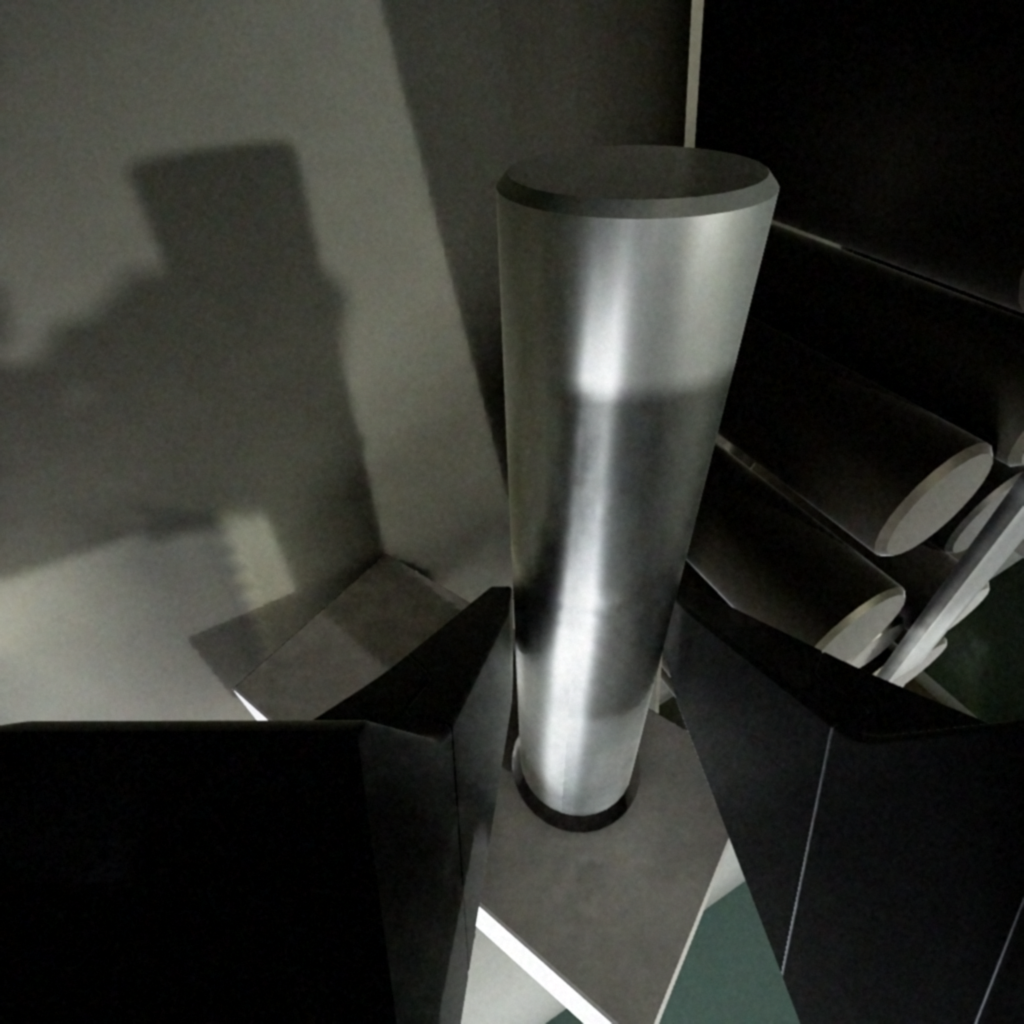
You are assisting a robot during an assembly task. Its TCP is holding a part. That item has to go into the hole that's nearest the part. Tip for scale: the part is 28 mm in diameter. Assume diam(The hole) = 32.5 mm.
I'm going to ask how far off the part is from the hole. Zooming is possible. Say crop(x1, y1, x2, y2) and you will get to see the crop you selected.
crop(290, 370, 840, 920)
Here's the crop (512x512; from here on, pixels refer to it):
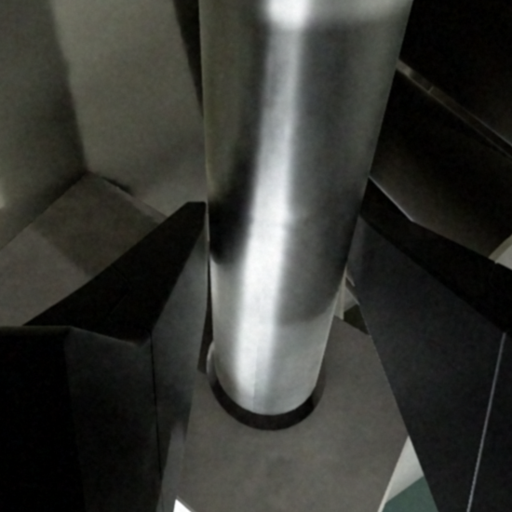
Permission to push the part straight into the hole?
Not yet. Swing the part's back end 3 degrees towards the camera, pivoting on its leading end. Then guide it straight in.
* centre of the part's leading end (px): (265, 361)
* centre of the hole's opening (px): (265, 365)
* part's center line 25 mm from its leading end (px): (270, 314)
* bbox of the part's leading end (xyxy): [214, 314, 318, 416]
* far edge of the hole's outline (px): (271, 309)
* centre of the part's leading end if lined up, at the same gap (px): (266, 362)
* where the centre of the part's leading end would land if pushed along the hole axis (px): (265, 364)
